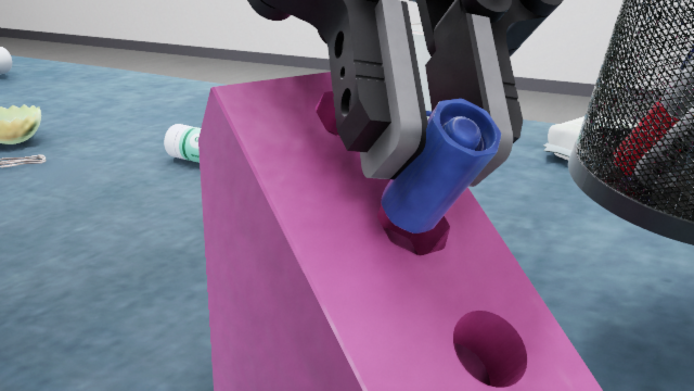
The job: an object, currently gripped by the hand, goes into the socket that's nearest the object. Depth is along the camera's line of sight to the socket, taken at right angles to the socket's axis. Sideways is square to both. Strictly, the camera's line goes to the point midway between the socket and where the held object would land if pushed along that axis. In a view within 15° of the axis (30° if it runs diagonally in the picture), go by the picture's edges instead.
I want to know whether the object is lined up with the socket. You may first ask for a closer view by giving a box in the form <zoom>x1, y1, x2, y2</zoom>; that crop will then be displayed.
<zoom>240, 70, 490, 320</zoom>
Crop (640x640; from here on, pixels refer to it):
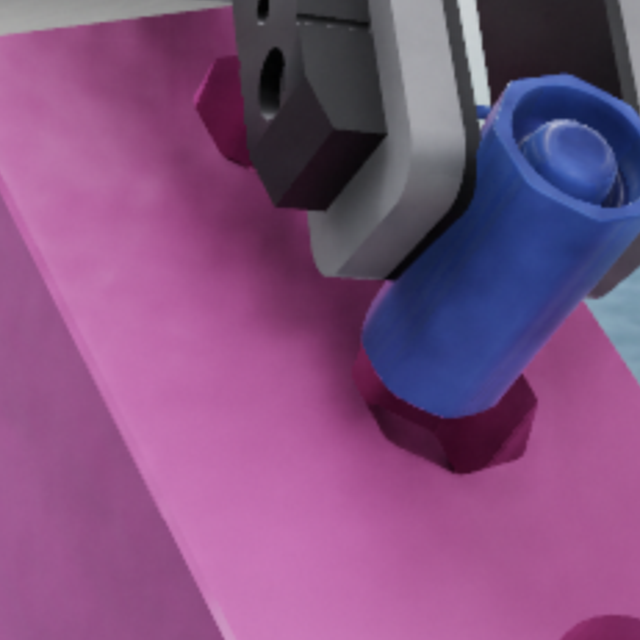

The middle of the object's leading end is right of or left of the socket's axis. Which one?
Left

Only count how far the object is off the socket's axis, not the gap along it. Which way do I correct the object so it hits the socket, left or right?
right

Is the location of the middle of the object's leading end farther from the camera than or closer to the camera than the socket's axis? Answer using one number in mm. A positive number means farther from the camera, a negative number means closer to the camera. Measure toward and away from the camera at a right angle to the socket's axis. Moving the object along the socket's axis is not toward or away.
-6

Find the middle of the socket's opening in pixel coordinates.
(446, 388)

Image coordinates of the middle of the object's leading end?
(434, 352)

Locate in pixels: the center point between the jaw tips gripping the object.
(494, 177)

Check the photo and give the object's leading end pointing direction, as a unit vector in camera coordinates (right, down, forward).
[-0.33, 0.57, 0.75]

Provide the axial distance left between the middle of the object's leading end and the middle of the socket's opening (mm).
10

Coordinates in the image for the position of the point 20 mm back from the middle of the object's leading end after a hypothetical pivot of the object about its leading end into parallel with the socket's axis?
(522, 223)

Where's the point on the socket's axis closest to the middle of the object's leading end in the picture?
(485, 333)

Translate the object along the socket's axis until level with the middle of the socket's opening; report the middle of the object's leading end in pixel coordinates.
(396, 407)
